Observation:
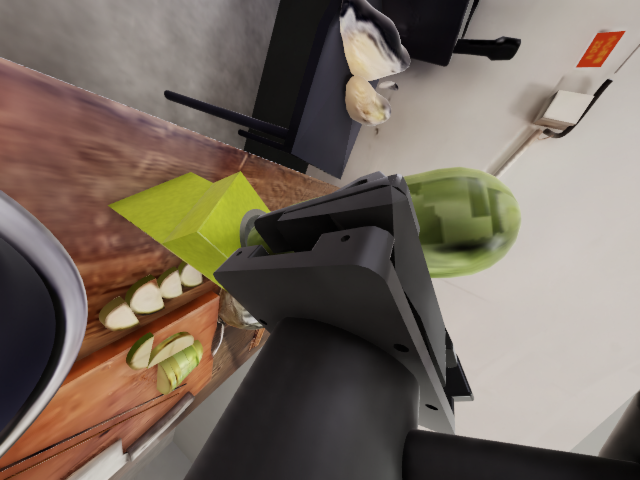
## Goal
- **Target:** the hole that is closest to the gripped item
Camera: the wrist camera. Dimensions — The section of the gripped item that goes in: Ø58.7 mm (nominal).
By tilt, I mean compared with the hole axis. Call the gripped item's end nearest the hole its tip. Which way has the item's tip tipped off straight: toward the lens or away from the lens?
Away from the lens, by 17°.
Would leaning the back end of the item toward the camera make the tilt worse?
Yes
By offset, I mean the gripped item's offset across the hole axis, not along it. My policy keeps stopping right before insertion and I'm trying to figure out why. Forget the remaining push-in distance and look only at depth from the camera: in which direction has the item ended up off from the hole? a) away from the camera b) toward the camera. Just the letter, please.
b
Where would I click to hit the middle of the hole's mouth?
(265, 243)
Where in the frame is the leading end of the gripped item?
(265, 244)
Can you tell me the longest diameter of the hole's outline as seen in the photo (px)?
59
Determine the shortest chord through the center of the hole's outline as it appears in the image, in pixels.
34
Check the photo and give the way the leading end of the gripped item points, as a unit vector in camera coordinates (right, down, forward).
[-0.81, 0.09, 0.58]
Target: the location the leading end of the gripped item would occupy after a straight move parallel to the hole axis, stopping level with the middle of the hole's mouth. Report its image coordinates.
(258, 246)
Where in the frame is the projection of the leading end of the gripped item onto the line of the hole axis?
(271, 241)
